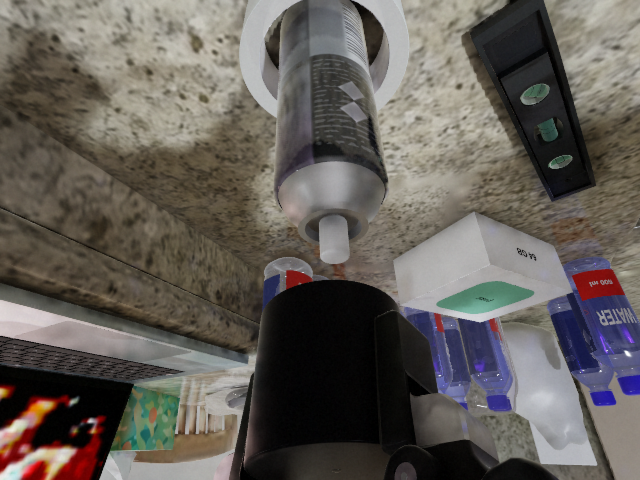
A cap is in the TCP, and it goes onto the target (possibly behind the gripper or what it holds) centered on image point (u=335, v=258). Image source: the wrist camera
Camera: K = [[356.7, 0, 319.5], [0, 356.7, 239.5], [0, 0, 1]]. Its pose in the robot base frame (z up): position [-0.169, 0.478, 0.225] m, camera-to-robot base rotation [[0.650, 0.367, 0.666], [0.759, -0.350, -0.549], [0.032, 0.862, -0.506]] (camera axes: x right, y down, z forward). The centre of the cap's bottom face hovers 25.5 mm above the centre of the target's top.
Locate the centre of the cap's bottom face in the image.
(330, 322)

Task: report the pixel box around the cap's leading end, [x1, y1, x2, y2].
[260, 278, 400, 356]

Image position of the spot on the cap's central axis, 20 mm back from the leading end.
(332, 375)

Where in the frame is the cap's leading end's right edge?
(400, 319)

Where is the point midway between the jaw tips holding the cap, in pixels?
(333, 348)

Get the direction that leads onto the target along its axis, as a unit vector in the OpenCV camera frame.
[-0.03, -0.86, 0.51]

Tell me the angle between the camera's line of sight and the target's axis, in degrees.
63

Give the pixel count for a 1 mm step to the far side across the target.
1.1

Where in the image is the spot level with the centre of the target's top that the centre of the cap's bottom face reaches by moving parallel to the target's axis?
(327, 261)

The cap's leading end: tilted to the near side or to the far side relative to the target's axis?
far side

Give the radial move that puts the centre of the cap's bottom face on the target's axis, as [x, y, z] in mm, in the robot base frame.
[0.2, 3.7, 0.0]

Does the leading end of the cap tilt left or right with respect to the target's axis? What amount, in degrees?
0 degrees

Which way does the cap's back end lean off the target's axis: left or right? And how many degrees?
0 degrees

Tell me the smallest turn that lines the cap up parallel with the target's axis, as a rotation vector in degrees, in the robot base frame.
[9, 12, 0]

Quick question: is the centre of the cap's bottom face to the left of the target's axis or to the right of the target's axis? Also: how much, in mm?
3.0 mm left

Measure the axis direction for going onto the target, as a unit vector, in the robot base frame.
[0.00, 0.00, -1.00]

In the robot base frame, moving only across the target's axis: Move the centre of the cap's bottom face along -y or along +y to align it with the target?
+y

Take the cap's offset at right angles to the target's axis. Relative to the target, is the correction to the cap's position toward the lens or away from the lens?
Toward the lens
